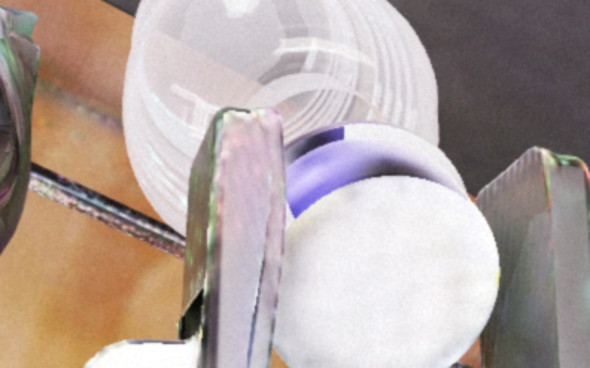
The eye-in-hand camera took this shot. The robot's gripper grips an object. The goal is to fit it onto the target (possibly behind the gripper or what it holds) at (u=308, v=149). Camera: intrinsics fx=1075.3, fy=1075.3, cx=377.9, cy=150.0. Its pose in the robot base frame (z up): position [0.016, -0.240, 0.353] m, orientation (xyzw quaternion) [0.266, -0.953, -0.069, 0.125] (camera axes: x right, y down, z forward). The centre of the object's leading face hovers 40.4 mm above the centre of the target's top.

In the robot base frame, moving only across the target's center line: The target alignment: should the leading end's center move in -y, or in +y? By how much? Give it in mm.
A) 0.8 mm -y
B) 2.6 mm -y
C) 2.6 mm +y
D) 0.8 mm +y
B
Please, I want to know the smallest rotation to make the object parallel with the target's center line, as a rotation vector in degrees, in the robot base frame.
[6, 6, 0]
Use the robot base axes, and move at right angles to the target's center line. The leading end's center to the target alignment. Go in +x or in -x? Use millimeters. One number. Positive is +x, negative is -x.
1.9
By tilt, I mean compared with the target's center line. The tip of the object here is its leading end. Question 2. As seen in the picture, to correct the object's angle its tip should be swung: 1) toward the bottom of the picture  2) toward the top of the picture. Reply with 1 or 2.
1
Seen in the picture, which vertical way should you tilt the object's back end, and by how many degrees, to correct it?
Up, 9°
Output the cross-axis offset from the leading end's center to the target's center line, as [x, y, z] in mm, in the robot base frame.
[1.9, -2.6, 0.0]
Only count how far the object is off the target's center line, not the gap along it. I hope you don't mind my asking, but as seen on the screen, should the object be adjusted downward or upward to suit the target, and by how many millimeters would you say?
Upward, 3.2 mm
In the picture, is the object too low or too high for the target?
It's too low in the picture.
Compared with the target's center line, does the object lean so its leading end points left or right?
Left
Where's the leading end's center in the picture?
[352, 231]
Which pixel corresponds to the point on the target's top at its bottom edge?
[310, 253]
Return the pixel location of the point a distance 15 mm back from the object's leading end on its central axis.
[377, 282]
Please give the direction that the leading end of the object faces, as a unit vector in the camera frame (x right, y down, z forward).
[-0.23, -0.34, 0.91]
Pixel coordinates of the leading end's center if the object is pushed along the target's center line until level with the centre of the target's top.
[310, 167]
